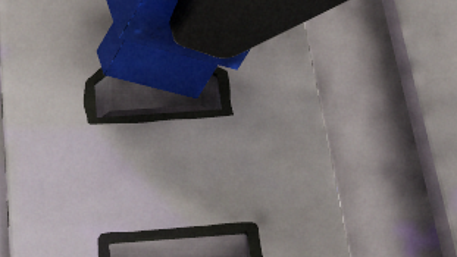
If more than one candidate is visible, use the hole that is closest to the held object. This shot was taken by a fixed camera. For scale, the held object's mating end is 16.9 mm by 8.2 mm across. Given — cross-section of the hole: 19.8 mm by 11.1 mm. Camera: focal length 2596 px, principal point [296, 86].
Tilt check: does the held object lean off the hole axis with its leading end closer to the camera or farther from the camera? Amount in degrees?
Closer, 6 degrees
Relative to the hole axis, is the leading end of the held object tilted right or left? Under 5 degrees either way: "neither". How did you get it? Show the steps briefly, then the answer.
Leading end at [145, 70]
10 mm back along its center line: [174, 23]
If it were straight, that would be at [144, 22]
The difference has a component of 30.3 px right
At about 6.47 px/mm, that's 30.3 / 6.47 = 4.7 mm
Its top leans asin(4.7 / 10) = 28° that way, so its leading end points left
Final answer: Left
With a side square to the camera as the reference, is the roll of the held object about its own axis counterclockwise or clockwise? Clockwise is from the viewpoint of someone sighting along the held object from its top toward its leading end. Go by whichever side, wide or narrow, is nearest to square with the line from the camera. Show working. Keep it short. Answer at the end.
Across its leading end, its midline runs from [98, 58] to [191, 82]
Square to the camera, that would run from [99, 42] to [191, 98]
So it's rolled about 31° counterclockwise
Final answer: Counterclockwise
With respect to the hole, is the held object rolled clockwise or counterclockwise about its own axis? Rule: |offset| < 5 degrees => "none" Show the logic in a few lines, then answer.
Across its leading end, its midline runs from [98, 58] to [191, 82]
Matched to the hole, that would run from [97, 54] to [192, 87]
So it's rolled about 8° counterclockwise
Final answer: Counterclockwise
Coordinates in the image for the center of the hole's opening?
[157, 90]
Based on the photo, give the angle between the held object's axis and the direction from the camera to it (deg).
59 degrees
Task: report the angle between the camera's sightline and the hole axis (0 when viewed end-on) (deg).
49 degrees
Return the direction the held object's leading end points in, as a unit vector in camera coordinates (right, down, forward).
[-0.48, 0.73, 0.49]
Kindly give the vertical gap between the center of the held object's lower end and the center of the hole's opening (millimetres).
4.1 mm
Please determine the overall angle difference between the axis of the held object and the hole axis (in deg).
28 degrees
